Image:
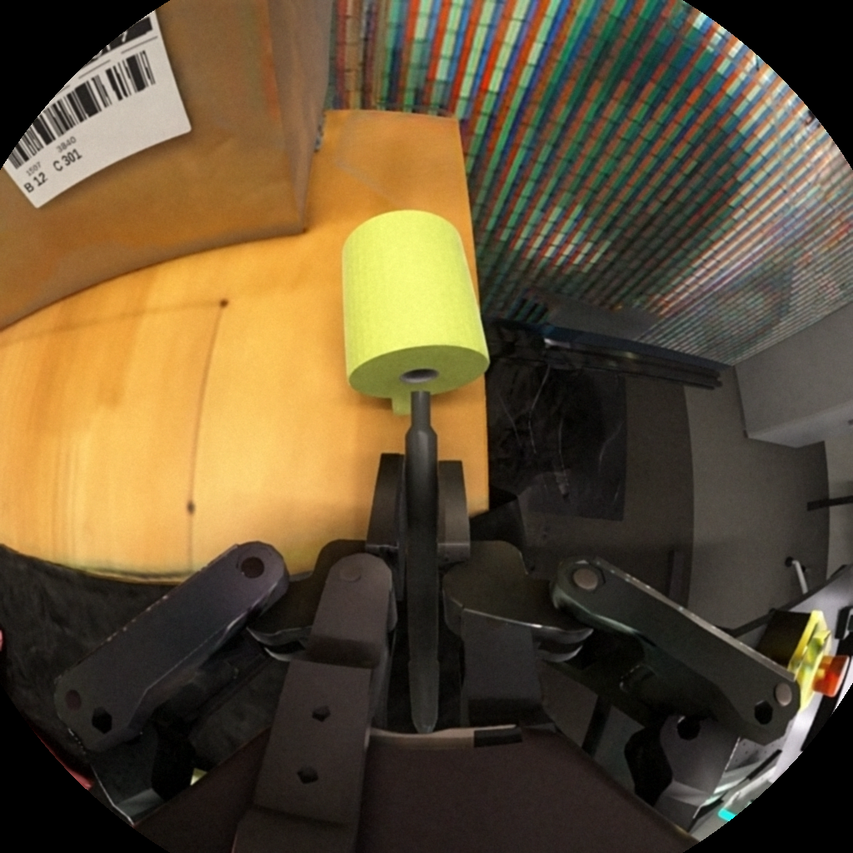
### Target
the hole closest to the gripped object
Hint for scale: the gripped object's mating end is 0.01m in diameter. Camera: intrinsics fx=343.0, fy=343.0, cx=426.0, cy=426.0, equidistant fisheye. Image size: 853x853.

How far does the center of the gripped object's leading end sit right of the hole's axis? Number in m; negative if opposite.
-0.0003
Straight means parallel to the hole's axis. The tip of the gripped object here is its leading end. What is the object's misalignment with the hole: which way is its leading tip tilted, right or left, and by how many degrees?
Right, 7.3 degrees
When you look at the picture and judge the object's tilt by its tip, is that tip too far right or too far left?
The tip is too far right.
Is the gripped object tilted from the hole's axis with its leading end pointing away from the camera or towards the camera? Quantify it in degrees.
11.1 degrees towards
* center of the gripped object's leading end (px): (420, 392)
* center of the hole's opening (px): (419, 376)
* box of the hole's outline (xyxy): [400, 369, 437, 382]
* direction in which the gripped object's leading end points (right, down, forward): [-0.01, -1.00, 0.01]
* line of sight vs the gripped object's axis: 83.5 degrees
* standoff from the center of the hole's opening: 0.0053 m
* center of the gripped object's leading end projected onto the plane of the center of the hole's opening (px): (418, 375)
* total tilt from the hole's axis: 13.3 degrees
